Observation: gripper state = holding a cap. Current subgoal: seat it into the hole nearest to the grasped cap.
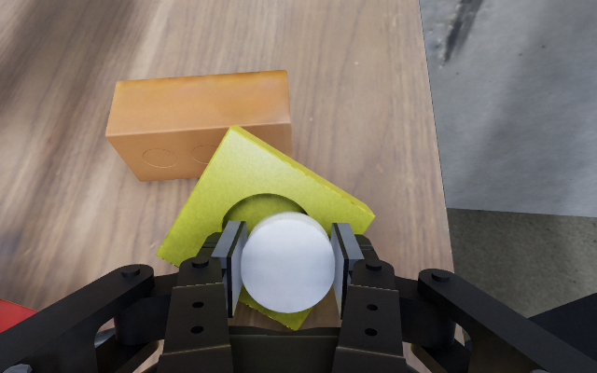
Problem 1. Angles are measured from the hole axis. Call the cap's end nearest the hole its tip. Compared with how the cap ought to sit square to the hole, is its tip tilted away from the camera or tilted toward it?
Away from the camera
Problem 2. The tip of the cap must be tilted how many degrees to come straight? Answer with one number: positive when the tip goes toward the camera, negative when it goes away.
+6°
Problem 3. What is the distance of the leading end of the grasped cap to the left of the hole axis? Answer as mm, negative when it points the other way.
-10
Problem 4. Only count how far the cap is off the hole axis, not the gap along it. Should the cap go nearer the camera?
Yes
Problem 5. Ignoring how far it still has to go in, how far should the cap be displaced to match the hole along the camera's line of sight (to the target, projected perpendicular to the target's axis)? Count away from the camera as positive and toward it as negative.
-3 mm
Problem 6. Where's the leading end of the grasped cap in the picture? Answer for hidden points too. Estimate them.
x=288, y=253
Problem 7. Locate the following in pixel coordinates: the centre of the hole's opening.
x=266, y=241
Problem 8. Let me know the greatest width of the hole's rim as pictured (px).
99 px
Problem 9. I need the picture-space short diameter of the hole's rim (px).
93 px
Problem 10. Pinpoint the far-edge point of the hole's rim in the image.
x=264, y=286
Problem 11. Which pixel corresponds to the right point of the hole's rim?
x=316, y=244
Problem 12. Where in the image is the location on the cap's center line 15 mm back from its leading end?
x=288, y=264
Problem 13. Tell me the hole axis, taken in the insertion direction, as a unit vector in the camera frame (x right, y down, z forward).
[-0.03, -0.21, 0.98]
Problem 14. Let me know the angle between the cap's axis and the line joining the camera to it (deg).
16 degrees
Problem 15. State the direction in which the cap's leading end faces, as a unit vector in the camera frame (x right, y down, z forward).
[-0.02, -0.11, 0.99]
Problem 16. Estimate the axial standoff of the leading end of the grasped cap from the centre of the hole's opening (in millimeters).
4 mm
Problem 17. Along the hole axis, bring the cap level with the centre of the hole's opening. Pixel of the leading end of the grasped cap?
x=288, y=250
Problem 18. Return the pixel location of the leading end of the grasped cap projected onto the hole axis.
x=266, y=244
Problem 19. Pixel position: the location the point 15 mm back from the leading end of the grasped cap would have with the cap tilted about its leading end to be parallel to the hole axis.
x=288, y=268
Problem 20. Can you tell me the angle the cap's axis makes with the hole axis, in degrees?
6 degrees
